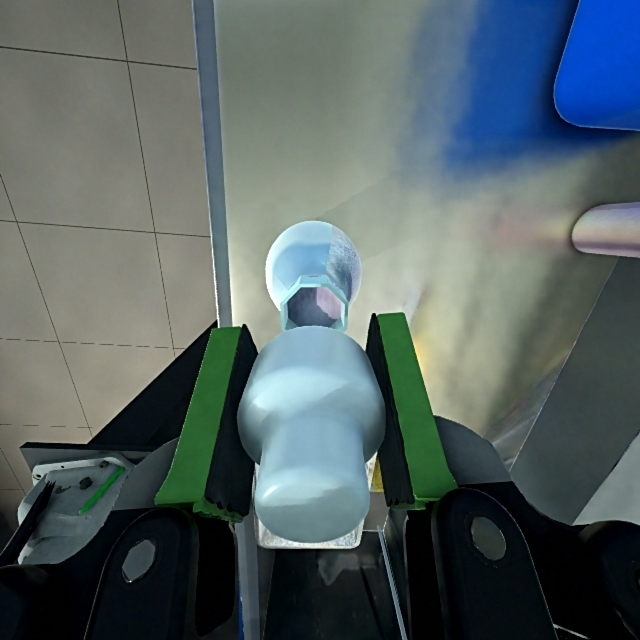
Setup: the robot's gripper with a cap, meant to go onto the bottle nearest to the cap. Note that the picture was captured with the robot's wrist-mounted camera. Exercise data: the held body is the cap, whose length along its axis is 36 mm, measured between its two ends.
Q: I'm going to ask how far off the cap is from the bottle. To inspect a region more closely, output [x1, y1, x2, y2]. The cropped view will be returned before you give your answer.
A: [120, 140, 510, 530]
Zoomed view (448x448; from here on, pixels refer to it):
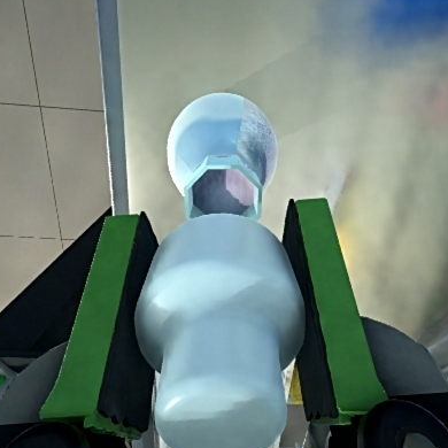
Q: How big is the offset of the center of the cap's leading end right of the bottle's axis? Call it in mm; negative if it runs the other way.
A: -1
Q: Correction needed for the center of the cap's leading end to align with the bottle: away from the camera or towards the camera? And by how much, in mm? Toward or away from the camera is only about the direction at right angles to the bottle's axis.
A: Towards, 8 mm
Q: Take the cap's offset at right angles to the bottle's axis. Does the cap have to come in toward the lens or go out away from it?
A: in
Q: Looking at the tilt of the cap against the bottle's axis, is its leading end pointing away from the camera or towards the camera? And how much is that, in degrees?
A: Towards, 1°
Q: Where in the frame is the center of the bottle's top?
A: (223, 203)
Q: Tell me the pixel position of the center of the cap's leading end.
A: (221, 272)
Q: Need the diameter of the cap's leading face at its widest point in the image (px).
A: 134 px
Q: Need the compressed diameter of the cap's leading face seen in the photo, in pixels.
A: 112 px
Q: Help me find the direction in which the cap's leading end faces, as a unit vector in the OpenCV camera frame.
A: [-0.03, -0.38, 0.92]
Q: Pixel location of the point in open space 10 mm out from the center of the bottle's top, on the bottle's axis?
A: (223, 214)
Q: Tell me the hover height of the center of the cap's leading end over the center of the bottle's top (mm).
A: 31 mm
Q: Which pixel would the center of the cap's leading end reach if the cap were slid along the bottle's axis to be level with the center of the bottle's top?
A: (221, 222)
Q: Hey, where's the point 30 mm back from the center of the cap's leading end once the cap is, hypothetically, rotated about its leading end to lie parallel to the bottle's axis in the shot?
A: (221, 384)
